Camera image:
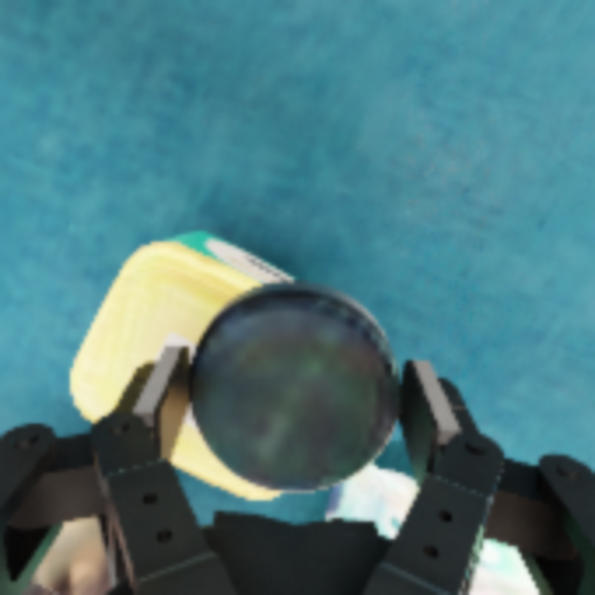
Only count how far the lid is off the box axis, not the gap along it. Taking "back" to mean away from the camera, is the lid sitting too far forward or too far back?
too far forward
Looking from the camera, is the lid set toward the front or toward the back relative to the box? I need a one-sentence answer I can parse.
It is set toward the front.
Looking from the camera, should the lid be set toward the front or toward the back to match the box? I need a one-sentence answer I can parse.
It should be set toward the back.
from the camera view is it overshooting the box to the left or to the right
to the right
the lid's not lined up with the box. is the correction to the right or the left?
to the left
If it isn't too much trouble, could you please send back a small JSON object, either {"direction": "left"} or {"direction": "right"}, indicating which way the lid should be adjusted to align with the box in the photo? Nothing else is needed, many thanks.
{"direction": "left"}
